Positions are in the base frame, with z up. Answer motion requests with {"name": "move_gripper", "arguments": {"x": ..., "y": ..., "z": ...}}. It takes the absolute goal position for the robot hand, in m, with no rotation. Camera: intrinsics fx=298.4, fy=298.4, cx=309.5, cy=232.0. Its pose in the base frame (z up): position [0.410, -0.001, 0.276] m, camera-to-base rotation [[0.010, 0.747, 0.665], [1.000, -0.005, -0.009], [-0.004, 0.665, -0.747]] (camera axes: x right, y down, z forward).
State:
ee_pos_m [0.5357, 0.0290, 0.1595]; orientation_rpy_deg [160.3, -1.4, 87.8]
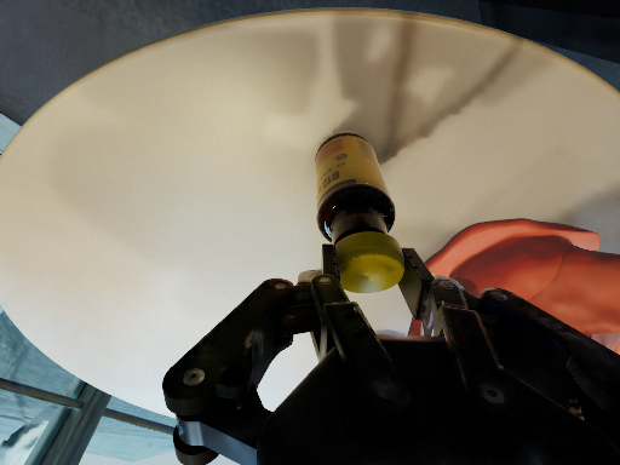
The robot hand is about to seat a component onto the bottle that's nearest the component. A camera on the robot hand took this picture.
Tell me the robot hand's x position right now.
0.5357 m
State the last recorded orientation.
[160.3, -1.4, 87.8]
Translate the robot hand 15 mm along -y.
{"name": "move_gripper", "arguments": {"x": 0.5357, "y": 0.0140, "z": 0.1595}}
